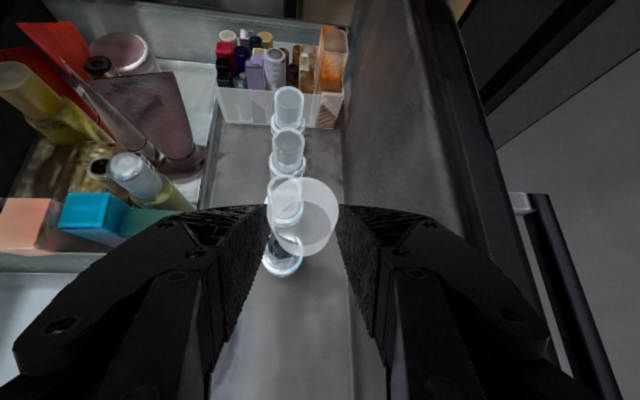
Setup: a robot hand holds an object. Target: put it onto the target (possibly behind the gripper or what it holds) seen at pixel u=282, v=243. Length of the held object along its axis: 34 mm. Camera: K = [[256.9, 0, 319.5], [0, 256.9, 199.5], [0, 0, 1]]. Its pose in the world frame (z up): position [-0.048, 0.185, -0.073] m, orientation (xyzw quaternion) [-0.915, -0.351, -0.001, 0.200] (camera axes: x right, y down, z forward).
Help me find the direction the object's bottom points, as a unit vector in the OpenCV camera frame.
[-0.06, 0.34, 0.94]
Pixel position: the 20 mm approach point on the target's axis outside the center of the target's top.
(282, 238)
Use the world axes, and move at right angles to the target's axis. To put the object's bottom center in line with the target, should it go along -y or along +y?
-y
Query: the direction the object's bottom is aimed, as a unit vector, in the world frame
[0.04, 0.08, -1.00]
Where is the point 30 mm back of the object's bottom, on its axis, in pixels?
(303, 211)
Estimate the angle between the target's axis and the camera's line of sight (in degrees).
11.8°
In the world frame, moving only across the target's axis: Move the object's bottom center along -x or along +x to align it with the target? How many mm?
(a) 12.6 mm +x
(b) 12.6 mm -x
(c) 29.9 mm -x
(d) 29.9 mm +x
b
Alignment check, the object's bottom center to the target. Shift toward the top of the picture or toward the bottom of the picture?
up
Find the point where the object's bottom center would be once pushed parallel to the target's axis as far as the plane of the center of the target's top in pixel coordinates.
(295, 251)
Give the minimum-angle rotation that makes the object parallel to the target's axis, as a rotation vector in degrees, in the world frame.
[-4, 3, 0]
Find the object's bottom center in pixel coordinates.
(303, 227)
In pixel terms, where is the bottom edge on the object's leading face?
(302, 256)
